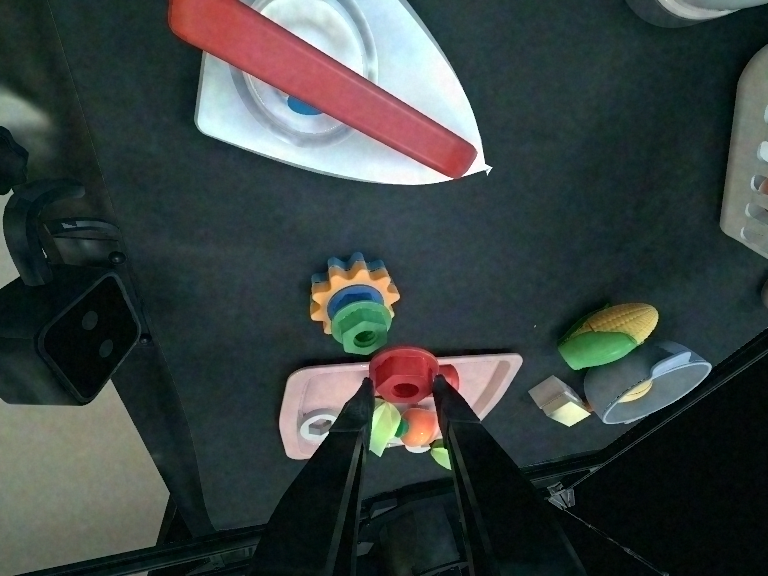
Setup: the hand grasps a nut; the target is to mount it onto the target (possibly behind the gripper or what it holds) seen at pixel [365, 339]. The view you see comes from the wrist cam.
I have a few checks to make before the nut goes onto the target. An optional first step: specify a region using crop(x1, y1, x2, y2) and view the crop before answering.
crop(310, 270, 490, 450)
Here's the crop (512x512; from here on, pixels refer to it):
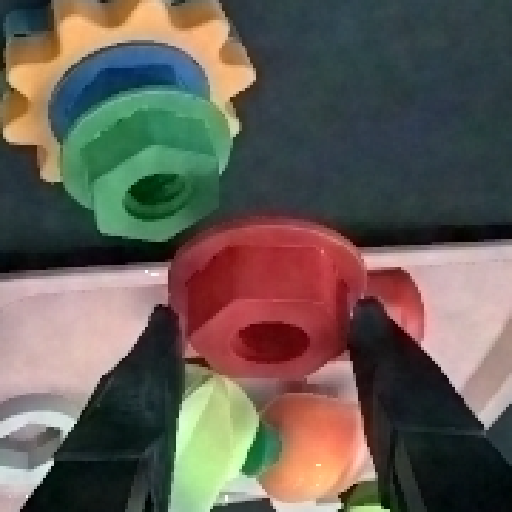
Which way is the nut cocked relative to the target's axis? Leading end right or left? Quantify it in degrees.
right, 14°
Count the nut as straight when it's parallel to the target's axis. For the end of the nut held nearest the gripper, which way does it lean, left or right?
left
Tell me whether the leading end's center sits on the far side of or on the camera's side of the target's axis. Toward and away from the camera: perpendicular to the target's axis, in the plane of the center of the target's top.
far side
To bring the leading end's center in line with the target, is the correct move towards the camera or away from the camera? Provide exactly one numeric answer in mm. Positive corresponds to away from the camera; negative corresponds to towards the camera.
-5.4
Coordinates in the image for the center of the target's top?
(157, 198)
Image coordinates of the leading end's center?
(266, 276)
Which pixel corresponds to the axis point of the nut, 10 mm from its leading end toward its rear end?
(269, 329)
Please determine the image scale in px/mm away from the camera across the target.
3.5
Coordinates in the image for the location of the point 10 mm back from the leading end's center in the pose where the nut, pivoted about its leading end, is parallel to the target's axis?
(283, 326)
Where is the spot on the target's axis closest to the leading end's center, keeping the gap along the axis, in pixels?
(179, 285)
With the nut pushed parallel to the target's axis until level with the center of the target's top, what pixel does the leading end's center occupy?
(236, 192)
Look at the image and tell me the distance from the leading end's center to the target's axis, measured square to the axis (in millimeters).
15.6 mm
